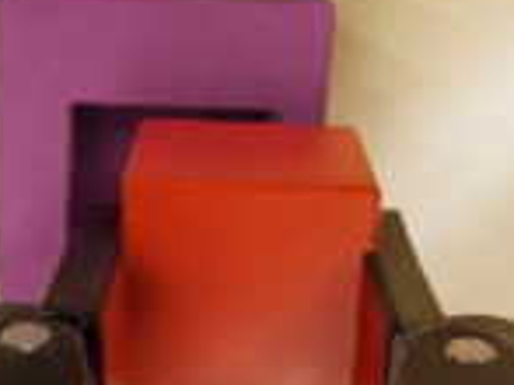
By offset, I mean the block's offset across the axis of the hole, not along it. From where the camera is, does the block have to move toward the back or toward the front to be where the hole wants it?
front
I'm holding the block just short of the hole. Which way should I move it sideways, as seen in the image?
Left.
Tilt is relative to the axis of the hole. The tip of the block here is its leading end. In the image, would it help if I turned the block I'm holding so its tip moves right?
No
